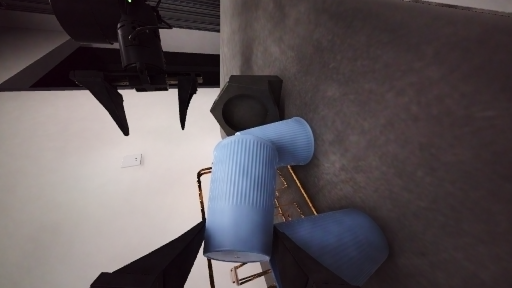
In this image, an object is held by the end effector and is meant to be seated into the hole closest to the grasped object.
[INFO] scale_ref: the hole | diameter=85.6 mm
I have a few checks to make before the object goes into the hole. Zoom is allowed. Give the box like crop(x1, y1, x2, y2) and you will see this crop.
crop(150, 38, 400, 288)
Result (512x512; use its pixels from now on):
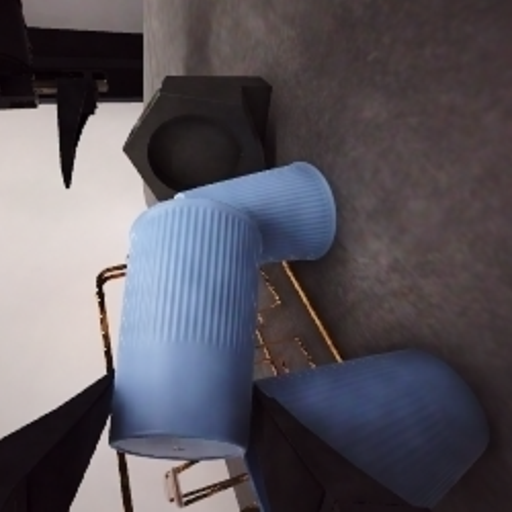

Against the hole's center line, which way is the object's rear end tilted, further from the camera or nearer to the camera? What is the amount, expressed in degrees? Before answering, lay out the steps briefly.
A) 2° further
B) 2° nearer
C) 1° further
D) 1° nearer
Leading end at (196, 245)
50 mm back along its center line: (190, 318)
If it were straight, that would be at (188, 316)
The difference has a component of 2.0 px further from the camera
At about 0.98 px/mm, that's 2.0 / 0.98 = 2.0 mm
Its rear end leans asin(2.0 / 50) = 2° that way, so its leading end points nearer to the camera
Answer: A

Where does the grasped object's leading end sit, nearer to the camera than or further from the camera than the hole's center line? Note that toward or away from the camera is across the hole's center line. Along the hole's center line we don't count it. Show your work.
Leading end at (196, 245), hole at (194, 159)
Gap along the axis ≈ 110.0 mm
Pushed straight in, it lands at (205, 153)
Its miss has a component of 7.4 px nearer to the camera
Scale that way ≈ 0.95 px/mm
Offset = 7.4 / 0.95 = 7.8 mm
Answer: Nearer

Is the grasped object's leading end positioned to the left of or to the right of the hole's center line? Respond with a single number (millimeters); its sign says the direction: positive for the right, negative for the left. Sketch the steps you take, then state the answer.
Leading end at (196, 245), hole at (194, 159)
Gap along the axis ≈ 110.0 mm
Pushed straight in, it lands at (205, 153)
Its miss has a component of 10.3 px to the right
Scale that way ≈ 1.12 px/mm
Offset = 10.3 / 1.12 = 9.2 mm
Answer: +9.2
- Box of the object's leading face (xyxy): [129, 196, 262, 281]
